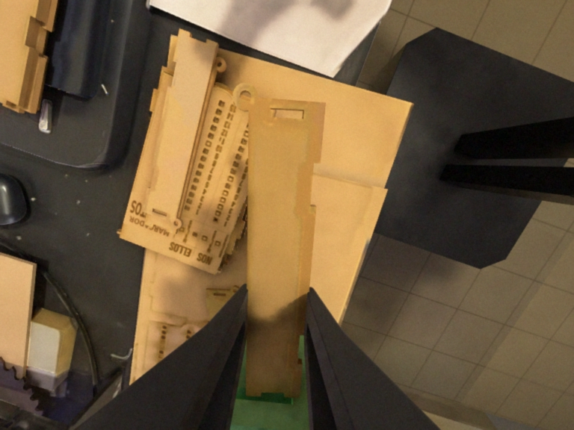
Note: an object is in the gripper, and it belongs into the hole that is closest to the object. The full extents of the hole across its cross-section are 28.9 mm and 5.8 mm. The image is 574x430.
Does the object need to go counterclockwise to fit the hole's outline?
No
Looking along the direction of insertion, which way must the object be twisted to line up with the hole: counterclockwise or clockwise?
clockwise
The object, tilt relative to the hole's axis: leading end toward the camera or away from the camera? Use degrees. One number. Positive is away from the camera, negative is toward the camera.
1
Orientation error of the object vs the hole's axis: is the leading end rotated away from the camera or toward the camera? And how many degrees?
away, 1°
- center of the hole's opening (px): (263, 395)
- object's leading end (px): (272, 393)
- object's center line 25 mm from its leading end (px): (274, 351)
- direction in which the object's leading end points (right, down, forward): [-0.05, 0.97, 0.25]
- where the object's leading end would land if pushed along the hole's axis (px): (272, 396)
